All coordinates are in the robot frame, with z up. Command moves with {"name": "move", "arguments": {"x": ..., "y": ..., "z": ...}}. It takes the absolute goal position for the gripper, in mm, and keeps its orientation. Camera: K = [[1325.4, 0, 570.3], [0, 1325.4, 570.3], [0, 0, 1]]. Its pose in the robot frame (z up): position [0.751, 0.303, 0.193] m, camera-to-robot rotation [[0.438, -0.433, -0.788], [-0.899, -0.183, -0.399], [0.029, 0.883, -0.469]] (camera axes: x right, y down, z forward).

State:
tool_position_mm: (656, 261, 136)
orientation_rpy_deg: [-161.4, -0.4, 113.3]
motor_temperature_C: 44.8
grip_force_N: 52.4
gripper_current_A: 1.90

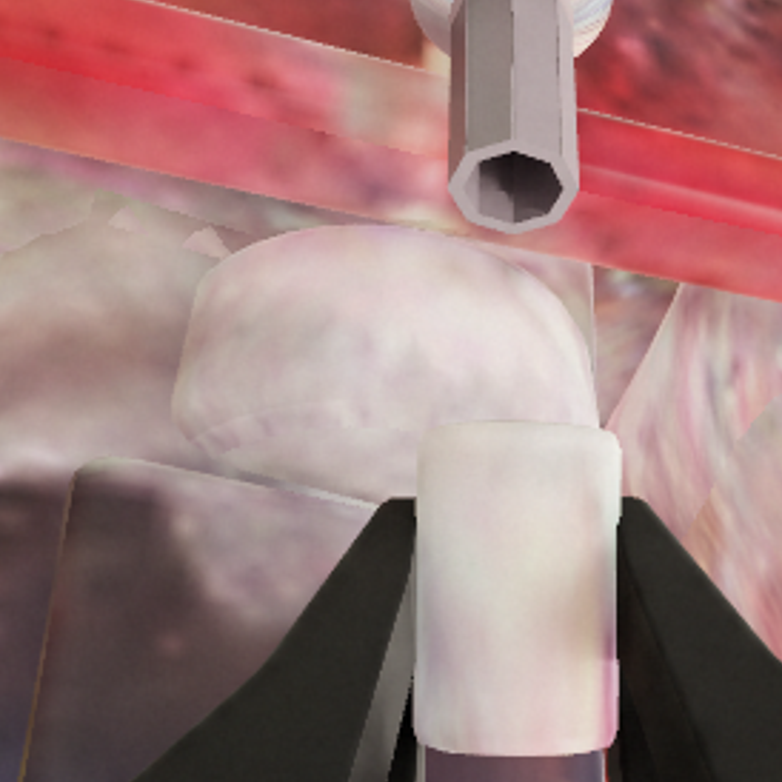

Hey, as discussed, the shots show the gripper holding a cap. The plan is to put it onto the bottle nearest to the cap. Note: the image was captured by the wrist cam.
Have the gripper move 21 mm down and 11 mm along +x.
{"name": "move", "arguments": {"x": 667, "y": 261, "z": 115}}
